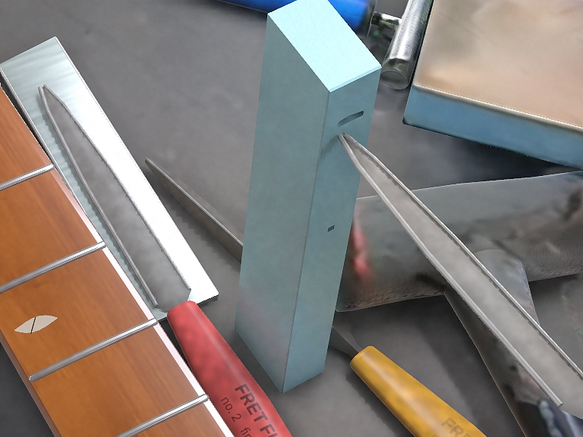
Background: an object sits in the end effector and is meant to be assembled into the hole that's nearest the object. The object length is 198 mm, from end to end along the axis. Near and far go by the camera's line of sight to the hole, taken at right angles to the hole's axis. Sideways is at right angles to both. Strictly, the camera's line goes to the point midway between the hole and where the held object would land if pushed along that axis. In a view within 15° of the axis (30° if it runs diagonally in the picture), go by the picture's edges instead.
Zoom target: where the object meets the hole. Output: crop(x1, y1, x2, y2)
crop(280, 90, 440, 250)
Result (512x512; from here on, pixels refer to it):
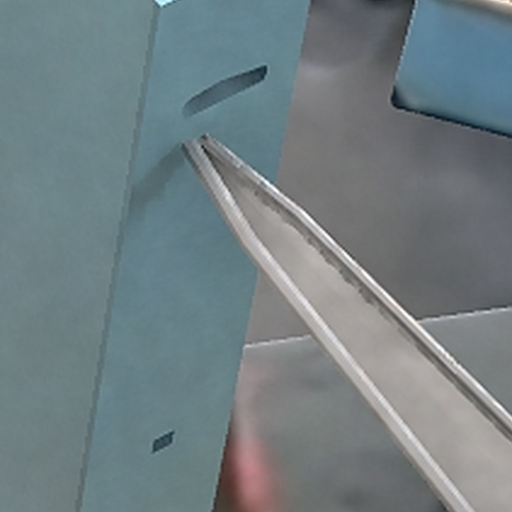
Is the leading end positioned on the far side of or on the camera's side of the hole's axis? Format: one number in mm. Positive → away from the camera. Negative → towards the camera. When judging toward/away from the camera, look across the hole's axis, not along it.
3
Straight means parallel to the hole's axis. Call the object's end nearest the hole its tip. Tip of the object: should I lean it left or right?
Right.
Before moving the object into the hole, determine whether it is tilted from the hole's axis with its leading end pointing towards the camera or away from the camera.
Away
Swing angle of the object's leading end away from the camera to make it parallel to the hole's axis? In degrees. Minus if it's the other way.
-5
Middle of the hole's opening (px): [225, 89]
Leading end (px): [194, 141]
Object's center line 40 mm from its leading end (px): [489, 466]
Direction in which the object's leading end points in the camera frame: [-0.56, -0.66, 0.51]
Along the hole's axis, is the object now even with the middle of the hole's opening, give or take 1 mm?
Yes
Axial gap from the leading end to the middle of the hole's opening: 0 mm
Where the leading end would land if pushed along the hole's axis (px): [191, 137]
